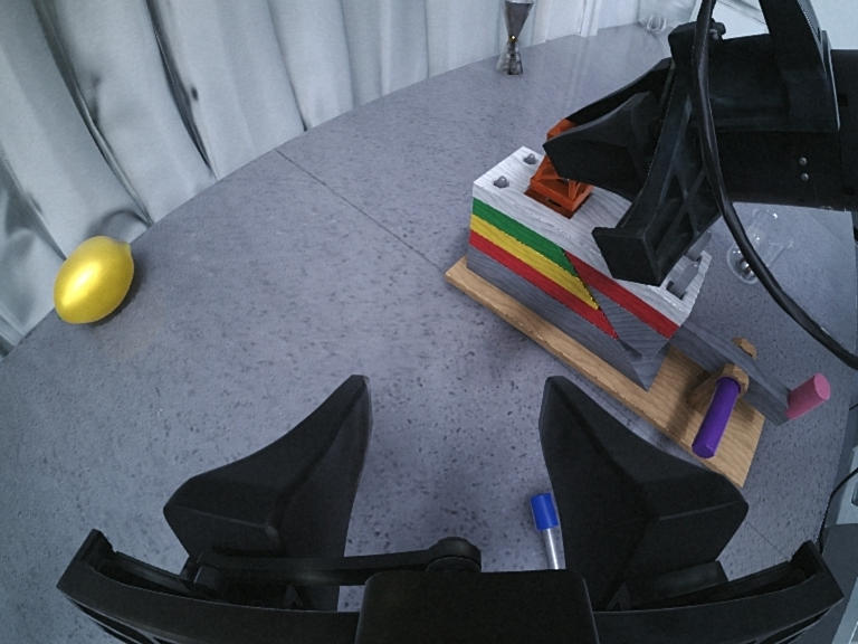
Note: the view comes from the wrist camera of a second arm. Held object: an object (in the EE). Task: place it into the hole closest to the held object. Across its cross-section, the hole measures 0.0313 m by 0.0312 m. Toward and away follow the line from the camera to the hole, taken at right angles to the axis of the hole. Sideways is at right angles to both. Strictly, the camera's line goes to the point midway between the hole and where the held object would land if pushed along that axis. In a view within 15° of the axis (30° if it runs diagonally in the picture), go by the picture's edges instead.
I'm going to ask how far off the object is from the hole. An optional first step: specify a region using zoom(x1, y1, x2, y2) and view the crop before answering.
zoom(490, 130, 620, 260)
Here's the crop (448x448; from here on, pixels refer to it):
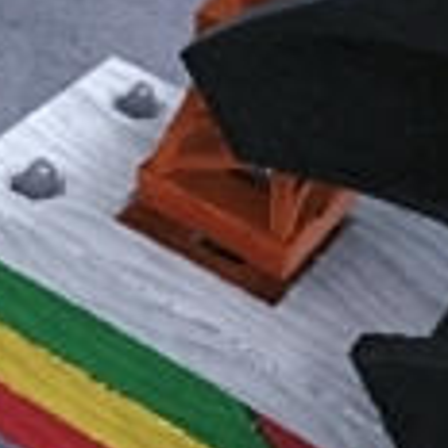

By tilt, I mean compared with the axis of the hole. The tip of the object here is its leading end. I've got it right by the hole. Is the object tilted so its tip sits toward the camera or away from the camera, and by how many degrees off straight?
Tip away from the camera, 10°

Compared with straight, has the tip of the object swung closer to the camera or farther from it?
farther
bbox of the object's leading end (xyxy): [134, 108, 373, 284]
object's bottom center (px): (255, 191)
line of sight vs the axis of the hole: 53°

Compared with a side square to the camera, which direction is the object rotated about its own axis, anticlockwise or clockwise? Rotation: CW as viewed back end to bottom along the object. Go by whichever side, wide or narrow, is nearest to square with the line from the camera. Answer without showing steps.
clockwise
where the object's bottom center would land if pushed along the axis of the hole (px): (250, 209)

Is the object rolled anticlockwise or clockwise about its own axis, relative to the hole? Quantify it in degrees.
3° clockwise
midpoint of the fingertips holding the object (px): (241, 49)
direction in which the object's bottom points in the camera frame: [0.19, 0.42, 0.89]
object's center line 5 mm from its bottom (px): (257, 170)
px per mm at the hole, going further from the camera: 3.4

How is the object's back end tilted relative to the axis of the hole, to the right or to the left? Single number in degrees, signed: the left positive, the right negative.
7

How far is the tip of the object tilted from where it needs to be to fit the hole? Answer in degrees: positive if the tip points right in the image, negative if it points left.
+7°
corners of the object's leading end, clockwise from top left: (134, 201), (228, 108), (373, 183), (283, 284)
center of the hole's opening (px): (234, 216)

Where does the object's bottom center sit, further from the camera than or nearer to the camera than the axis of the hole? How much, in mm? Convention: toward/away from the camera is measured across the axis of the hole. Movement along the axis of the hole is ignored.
3.5 mm further

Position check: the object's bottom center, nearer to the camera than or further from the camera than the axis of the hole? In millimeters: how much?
3.5 mm further
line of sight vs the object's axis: 45°
